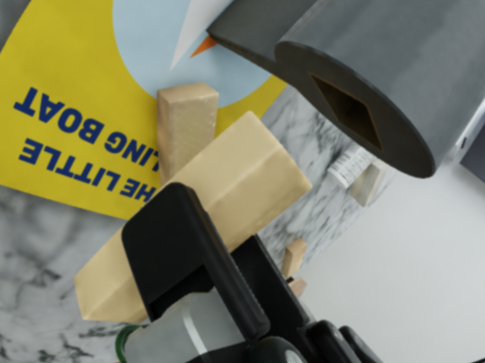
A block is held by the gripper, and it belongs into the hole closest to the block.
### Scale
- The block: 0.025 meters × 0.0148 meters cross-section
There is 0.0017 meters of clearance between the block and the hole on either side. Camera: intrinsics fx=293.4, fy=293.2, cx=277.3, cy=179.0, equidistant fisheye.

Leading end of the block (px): (284, 150)
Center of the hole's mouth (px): (350, 115)
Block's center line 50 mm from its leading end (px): (151, 263)
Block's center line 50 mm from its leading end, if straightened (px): (175, 284)
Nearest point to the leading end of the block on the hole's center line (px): (306, 168)
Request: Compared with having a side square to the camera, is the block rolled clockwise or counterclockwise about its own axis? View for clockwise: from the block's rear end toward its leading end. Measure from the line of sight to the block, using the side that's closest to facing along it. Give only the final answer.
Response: Counterclockwise
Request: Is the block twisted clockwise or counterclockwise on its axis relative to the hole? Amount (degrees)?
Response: Counterclockwise, 1 degree
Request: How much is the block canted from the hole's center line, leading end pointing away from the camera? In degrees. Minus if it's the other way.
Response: 1
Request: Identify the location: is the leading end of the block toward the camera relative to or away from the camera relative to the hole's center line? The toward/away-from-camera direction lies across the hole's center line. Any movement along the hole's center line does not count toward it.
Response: Toward
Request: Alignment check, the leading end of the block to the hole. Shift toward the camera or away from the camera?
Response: Away
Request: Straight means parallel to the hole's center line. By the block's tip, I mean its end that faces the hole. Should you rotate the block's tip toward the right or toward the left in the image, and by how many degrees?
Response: Toward the left, 11°
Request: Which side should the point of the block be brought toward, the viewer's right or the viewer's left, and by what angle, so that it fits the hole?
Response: The viewer's left, 11°
